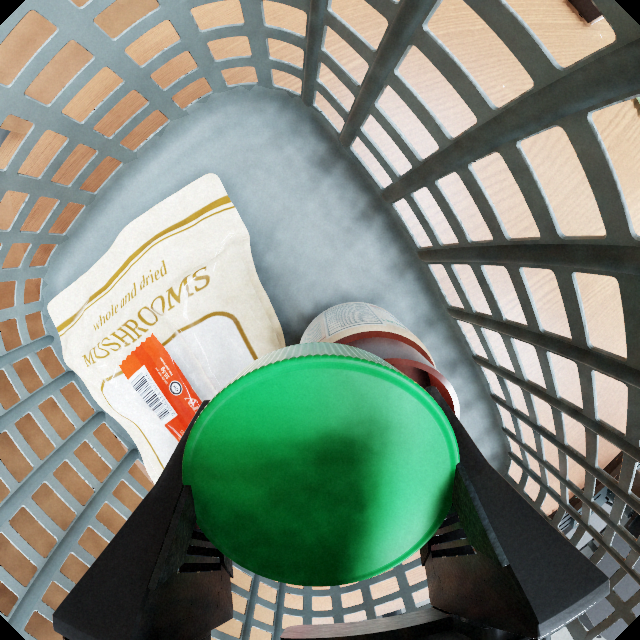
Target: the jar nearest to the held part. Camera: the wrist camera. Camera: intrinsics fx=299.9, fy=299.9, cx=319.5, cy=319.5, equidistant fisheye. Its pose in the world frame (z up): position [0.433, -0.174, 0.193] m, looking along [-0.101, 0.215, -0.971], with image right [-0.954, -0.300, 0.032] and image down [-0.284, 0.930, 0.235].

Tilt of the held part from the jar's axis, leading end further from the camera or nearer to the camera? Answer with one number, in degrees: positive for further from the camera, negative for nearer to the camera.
13

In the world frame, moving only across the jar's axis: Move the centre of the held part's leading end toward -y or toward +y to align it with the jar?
-y
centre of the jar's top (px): (382,436)

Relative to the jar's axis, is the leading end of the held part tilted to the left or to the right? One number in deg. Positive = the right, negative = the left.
-3
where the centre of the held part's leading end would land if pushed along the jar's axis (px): (318,431)
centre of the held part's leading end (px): (319,454)

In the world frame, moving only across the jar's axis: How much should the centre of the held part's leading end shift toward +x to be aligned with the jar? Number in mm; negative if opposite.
-22

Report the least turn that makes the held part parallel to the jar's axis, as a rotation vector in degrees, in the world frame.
[-13, -4, 0]

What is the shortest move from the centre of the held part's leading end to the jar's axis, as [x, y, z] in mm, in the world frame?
[-22.2, -3.4, 0.0]
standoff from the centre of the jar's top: 12 mm
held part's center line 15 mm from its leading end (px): (321,479)

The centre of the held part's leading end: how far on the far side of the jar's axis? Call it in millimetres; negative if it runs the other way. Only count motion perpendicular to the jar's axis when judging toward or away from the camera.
-8

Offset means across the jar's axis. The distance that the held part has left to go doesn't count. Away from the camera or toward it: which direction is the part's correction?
Away from the camera.
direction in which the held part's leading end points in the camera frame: [-0.04, 0.00, 1.00]

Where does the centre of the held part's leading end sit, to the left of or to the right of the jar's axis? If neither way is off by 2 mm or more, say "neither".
left
